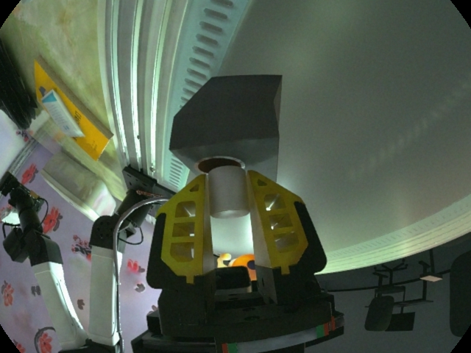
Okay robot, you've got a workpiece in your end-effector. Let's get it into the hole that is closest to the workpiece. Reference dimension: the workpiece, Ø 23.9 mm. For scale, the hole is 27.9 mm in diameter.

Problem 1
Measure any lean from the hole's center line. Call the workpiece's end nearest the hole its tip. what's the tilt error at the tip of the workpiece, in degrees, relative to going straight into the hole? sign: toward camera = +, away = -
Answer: -4°

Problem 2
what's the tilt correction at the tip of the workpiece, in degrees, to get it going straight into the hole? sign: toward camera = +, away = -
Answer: +4°

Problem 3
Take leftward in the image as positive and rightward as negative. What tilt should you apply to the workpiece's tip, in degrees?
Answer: -3°

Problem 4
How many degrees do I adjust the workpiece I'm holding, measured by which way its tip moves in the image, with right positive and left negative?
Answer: 3°
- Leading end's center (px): [226, 174]
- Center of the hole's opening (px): [219, 167]
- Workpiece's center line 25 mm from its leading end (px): [230, 213]
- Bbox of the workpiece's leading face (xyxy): [207, 165, 245, 181]
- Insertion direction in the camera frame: [-0.03, -0.94, 0.34]
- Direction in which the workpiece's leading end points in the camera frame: [-0.09, -0.91, 0.40]
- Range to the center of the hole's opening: 12.3 cm
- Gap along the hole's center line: 5.0 mm
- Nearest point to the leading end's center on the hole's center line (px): [219, 174]
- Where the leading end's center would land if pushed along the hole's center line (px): [226, 167]
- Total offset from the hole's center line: 4.6 mm
